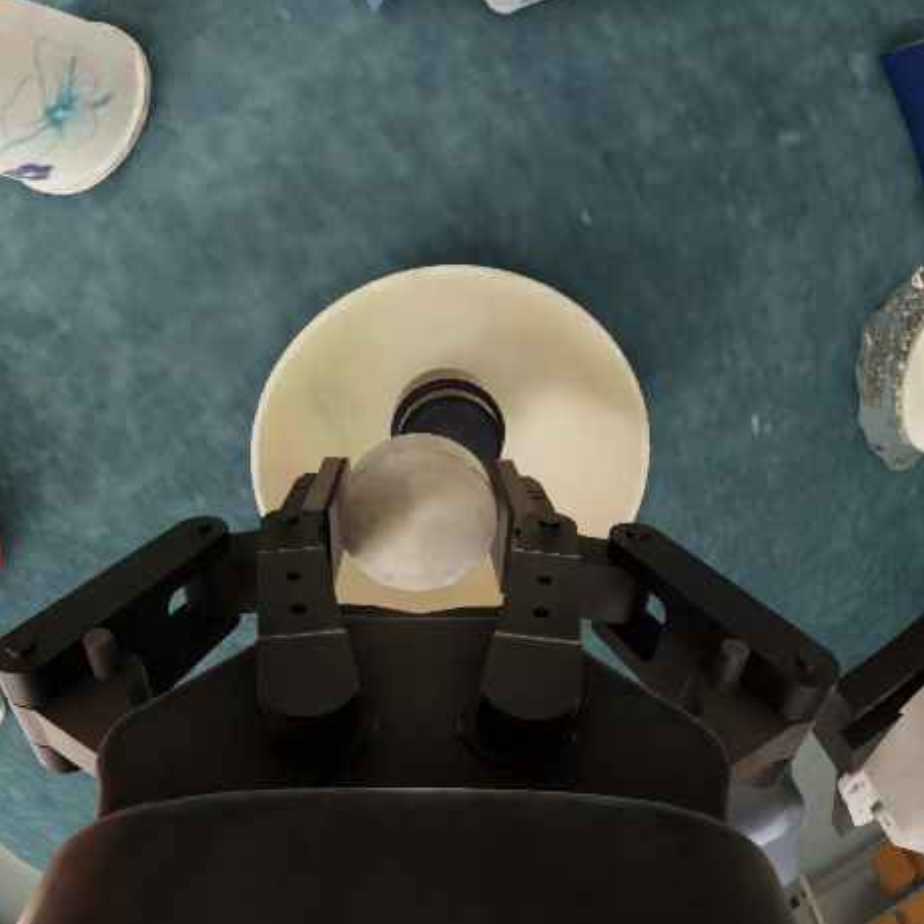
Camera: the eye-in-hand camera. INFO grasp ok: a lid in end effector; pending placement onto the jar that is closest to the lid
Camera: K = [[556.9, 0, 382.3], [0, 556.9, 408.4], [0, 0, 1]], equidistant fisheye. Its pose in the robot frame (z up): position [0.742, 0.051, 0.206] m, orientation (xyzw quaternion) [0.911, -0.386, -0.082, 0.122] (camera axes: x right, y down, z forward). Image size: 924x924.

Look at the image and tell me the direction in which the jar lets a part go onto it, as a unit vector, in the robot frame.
[0.00, 0.00, -1.00]

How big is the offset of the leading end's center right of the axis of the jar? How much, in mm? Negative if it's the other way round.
-10.8

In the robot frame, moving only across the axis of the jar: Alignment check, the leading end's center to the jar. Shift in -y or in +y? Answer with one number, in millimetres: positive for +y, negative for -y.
-5.6

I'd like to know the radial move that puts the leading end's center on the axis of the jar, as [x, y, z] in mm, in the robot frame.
[9.4, -5.6, 0.0]

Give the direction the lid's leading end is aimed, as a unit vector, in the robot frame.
[-0.01, -0.01, -1.00]

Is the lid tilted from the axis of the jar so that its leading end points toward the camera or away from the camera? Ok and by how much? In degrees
Away, 1°
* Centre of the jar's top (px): (450, 448)
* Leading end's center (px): (418, 503)
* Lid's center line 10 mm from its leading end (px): (418, 520)
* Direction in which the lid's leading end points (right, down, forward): [0.06, -0.27, 0.96]
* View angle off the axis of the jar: 21°
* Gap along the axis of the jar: 34.2 mm
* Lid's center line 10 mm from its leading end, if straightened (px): (418, 521)
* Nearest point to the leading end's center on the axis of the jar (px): (458, 494)
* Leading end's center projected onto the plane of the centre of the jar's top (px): (417, 456)
